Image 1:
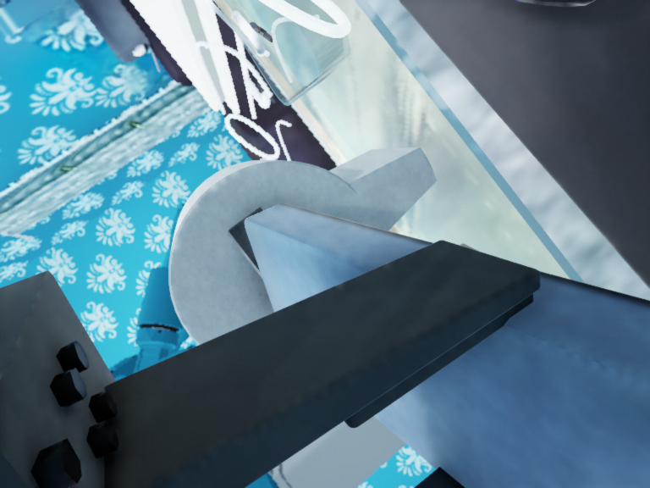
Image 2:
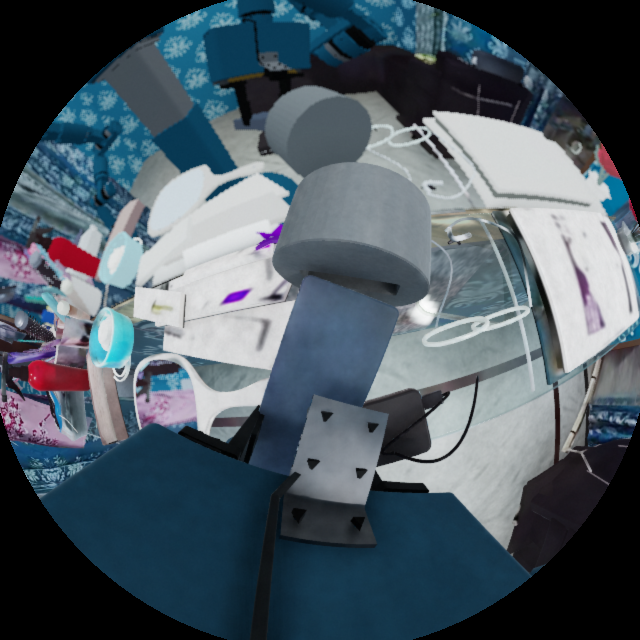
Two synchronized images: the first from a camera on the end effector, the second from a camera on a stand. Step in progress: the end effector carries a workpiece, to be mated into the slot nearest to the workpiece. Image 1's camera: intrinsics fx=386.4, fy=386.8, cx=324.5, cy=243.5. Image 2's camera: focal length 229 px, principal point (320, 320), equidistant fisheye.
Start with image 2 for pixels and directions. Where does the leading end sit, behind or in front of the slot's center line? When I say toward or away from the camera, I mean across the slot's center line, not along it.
In front

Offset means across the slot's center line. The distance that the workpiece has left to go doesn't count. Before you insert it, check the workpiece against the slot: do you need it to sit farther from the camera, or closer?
Farther

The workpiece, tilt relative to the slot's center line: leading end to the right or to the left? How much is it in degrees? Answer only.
9° right

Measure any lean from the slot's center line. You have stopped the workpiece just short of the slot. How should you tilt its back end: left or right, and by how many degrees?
Right, 9°

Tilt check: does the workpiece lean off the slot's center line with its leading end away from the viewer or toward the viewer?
Toward

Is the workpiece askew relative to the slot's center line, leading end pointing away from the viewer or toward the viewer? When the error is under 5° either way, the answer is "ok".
Toward

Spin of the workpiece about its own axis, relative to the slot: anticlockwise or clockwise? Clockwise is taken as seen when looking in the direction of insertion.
Clockwise
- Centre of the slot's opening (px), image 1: (286, 272)
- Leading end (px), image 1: (281, 273)
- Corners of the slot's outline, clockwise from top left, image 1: (225, 231), (264, 203), (338, 308), (305, 334)
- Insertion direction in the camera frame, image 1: [-0.32, -0.21, 0.92]
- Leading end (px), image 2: (352, 291)
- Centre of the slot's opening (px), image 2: (349, 282)
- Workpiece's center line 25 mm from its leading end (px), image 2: (339, 328)
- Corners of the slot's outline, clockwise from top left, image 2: (298, 269), (400, 285), (395, 295), (305, 281)
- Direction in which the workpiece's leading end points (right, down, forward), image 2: [0.34, -0.94, -0.06]
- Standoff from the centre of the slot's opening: 6.5 mm
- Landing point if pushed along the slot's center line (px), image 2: (354, 282)
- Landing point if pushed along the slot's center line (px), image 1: (278, 269)
